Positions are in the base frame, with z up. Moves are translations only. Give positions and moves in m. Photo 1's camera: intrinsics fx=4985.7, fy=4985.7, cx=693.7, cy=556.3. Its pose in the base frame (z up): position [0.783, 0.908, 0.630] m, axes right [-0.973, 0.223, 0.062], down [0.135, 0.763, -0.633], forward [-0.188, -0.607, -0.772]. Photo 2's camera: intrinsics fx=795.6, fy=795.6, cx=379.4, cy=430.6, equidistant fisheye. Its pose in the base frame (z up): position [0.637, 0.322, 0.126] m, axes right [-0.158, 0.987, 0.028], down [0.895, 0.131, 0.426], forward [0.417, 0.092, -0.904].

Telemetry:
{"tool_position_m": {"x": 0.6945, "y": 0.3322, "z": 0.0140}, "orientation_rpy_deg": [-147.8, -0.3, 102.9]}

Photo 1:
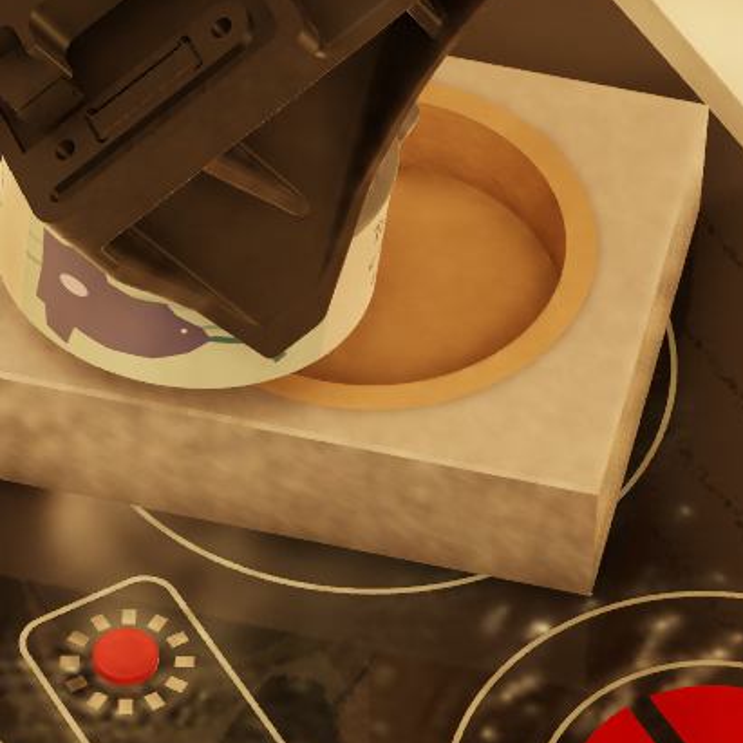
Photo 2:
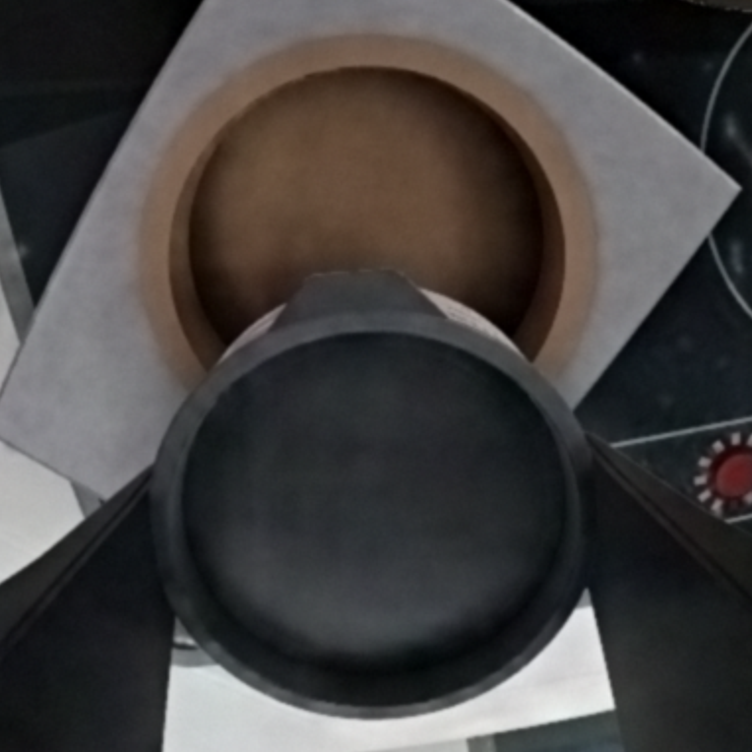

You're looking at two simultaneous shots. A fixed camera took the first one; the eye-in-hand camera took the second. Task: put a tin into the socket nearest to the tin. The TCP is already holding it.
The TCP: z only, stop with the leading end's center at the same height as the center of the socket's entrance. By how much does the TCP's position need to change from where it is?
{"x": 0.0000, "y": 0.0000, "z": -0.0086}
